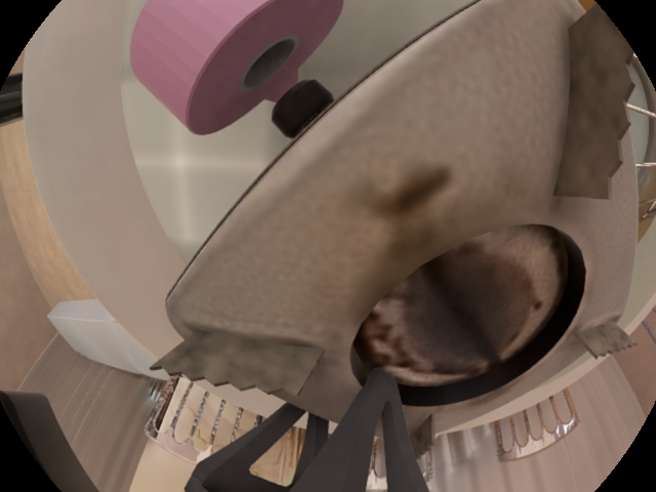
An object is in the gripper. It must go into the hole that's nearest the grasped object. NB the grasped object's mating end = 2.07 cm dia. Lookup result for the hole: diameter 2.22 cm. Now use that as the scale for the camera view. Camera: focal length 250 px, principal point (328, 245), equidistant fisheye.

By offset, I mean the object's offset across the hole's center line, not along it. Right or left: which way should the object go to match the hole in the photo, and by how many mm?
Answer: Right, 3.6 mm
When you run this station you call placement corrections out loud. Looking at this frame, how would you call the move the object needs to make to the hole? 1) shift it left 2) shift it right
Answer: 2
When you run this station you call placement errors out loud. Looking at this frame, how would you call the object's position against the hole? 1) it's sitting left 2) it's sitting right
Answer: 1
